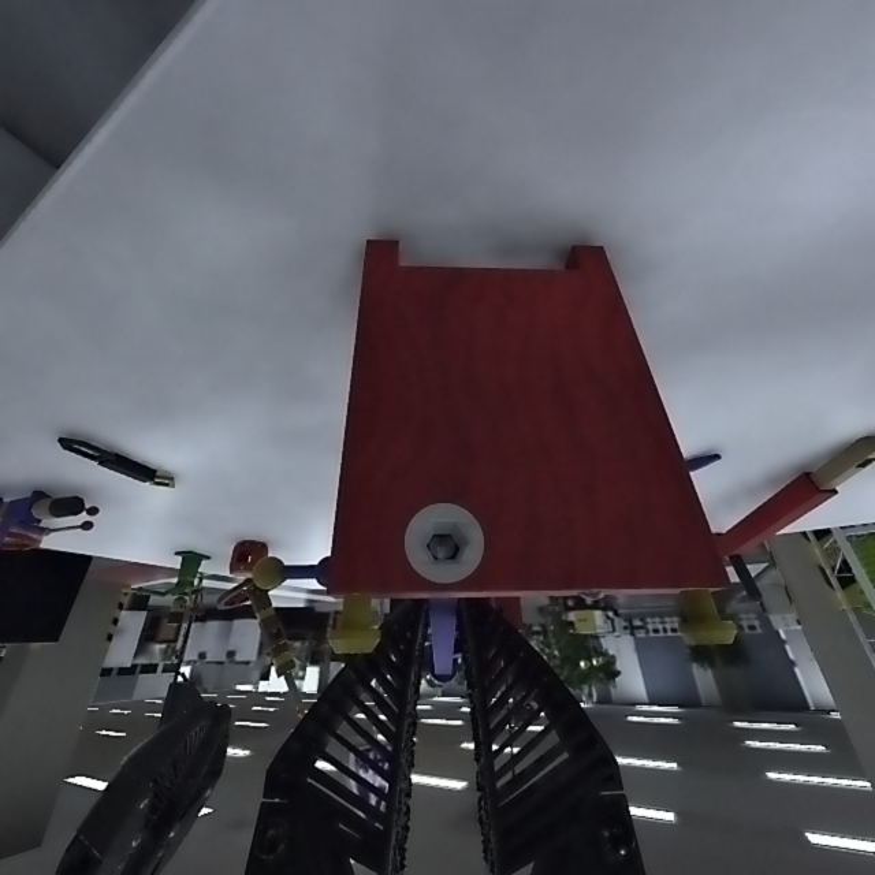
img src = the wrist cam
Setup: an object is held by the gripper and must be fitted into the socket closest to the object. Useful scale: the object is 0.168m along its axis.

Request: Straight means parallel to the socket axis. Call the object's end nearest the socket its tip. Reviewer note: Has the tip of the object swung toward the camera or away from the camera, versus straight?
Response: The tip has swung 10° away from the camera.

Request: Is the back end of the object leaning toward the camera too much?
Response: Yes

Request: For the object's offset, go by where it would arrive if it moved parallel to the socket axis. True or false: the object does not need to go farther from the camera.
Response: True
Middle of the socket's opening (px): (442, 550)
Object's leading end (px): (442, 530)
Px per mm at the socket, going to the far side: 4.9
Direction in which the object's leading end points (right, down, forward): [-0.01, -0.66, -0.75]
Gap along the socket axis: 1.4 mm
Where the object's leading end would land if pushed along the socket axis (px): (442, 528)
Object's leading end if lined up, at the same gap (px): (441, 552)
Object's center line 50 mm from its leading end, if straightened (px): (433, 573)
